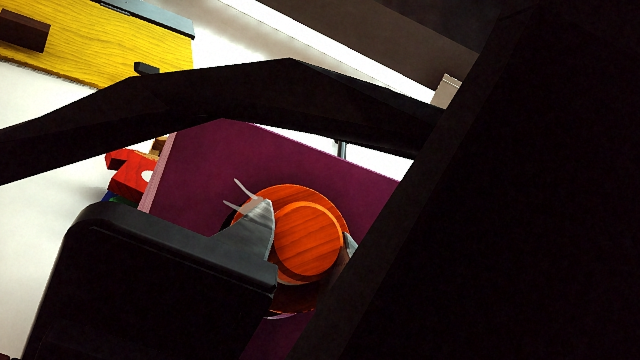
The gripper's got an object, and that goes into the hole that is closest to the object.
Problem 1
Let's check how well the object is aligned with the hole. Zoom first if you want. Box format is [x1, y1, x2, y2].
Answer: [140, 90, 410, 360]
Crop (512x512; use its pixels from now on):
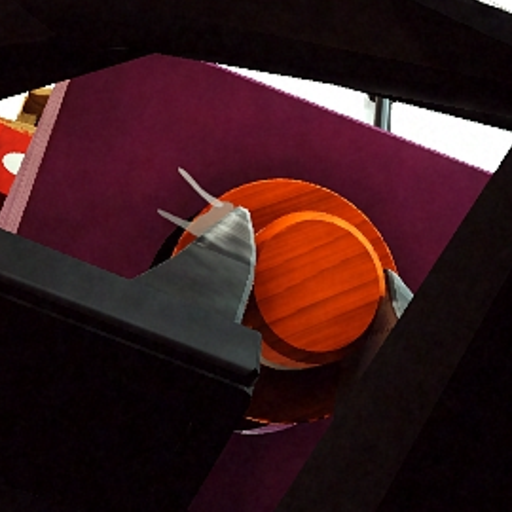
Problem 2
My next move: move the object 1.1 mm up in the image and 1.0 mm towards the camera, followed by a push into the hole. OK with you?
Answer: Not yet. That move goes the wrong way. Tilt the object's rear end 4 deg down in the image and 2 deg away from the camera, pivoting on its leading end. Move the object 1.1 mm down in the image and 1.0 mm towards the camera. Then slide it straight in.
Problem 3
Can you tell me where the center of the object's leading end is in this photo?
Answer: (283,300)
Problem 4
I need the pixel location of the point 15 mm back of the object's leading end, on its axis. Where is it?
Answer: (315,285)
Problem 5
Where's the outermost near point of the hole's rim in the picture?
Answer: (141,335)
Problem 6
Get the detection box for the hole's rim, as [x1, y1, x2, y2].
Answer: [140, 197, 362, 433]
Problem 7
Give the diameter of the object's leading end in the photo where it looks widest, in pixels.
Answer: 242 px
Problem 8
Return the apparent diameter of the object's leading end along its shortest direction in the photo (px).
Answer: 229 px
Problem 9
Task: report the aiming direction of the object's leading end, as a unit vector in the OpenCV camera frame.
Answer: [-0.34, 0.25, 0.91]
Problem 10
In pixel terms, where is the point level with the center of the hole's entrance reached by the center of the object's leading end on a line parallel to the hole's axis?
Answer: (261,305)
